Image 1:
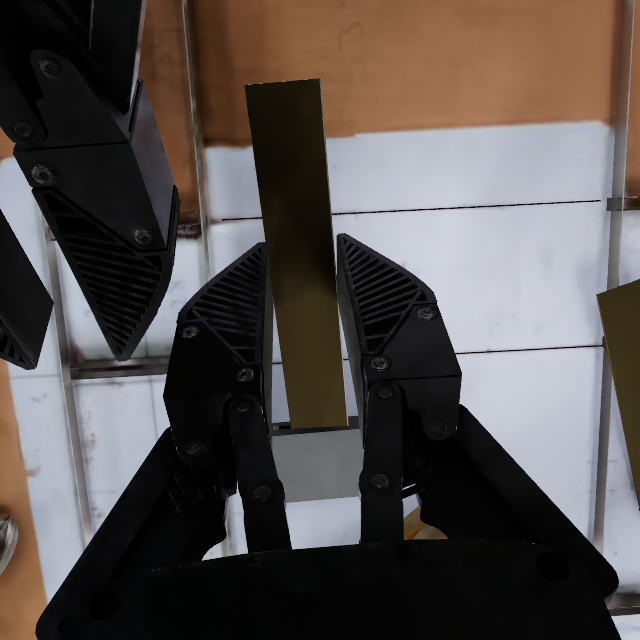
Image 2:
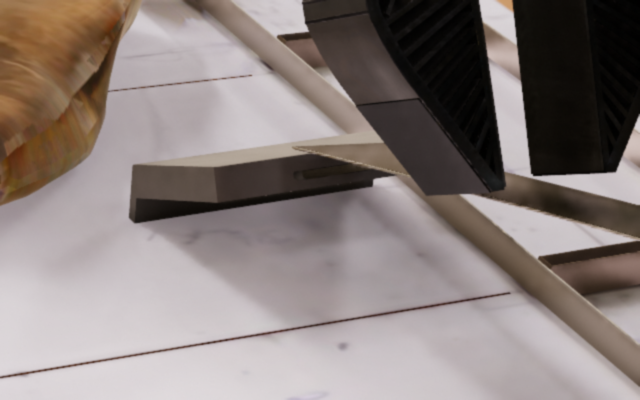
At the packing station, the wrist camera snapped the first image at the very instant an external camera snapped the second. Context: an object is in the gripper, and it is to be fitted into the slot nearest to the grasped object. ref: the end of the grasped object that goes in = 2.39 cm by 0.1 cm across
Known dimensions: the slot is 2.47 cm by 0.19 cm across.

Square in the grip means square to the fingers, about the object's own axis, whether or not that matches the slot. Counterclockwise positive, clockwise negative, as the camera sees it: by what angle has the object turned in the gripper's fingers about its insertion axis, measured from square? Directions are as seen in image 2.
-5.2°
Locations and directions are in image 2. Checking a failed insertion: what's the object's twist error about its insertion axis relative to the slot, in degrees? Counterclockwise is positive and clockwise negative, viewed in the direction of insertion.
-5.3°
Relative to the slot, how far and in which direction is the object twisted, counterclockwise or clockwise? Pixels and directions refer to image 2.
It's twisted 5.3° clockwise.
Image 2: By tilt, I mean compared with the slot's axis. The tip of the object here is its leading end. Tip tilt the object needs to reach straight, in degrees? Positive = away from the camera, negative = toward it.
+2.5°
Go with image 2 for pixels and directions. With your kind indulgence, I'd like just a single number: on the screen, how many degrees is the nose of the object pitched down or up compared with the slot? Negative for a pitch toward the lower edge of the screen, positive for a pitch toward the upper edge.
+7.5°
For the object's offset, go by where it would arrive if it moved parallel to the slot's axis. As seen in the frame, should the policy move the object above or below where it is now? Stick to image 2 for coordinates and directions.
Below
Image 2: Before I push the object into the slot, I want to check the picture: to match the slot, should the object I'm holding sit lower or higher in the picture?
lower
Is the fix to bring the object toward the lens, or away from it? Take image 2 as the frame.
Away from the lens, 5.8 mm.
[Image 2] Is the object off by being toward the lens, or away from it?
Toward the lens, 5.8 mm.
